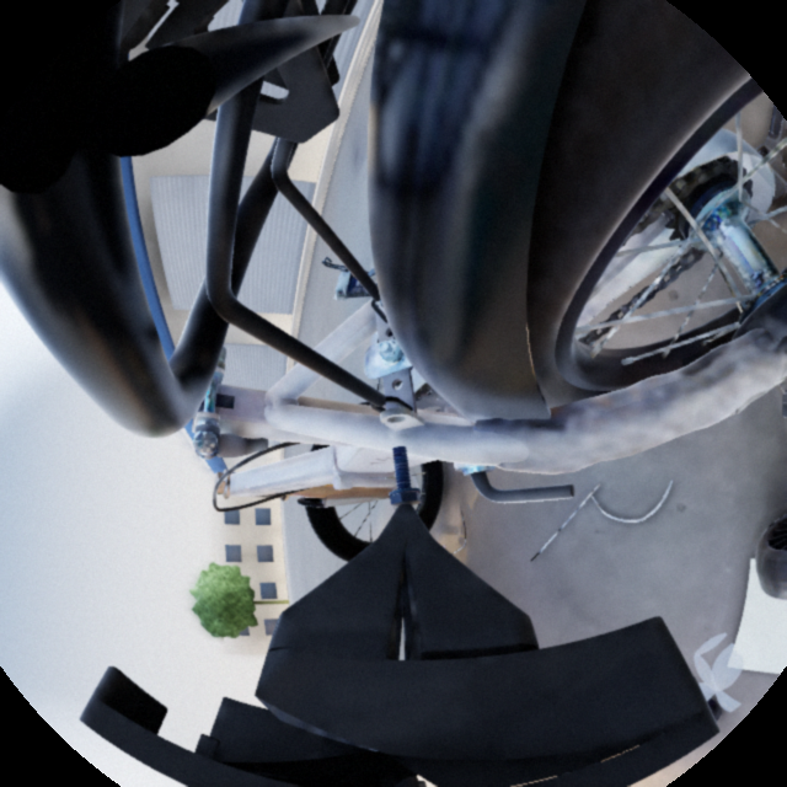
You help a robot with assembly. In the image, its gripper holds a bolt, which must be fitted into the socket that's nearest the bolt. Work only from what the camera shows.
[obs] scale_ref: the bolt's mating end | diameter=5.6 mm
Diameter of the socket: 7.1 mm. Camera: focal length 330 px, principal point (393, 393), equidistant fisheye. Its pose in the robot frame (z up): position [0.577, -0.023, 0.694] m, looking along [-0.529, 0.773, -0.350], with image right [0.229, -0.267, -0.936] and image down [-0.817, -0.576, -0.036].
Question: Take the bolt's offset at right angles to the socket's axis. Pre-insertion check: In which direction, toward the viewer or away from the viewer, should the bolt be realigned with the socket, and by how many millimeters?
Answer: Toward the viewer, 3.2 mm
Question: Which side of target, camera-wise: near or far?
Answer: Far.
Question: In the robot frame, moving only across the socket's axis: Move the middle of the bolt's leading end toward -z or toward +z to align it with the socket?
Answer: +z
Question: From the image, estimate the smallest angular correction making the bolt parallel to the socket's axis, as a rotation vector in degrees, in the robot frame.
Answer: [1, -1, -5]
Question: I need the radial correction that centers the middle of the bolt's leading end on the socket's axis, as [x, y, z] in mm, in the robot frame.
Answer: [2.6, -1.5, 1.2]
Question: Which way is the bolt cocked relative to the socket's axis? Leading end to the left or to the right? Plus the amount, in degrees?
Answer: Left, 1.1°
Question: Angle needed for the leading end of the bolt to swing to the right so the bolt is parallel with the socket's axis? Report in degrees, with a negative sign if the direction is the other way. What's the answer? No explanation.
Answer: 1.1
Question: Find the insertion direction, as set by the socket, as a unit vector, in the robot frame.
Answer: [0.51, 0.86, -0.02]
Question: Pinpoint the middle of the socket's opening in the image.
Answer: (396, 419)
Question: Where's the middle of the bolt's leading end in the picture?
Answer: (399, 448)
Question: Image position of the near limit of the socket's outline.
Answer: (396, 416)
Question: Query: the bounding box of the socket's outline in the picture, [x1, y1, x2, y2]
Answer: [387, 416, 405, 422]
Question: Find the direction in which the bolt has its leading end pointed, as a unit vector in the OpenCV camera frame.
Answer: [-0.11, -0.87, 0.48]
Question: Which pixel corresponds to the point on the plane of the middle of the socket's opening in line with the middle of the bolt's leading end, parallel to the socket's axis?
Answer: (396, 422)
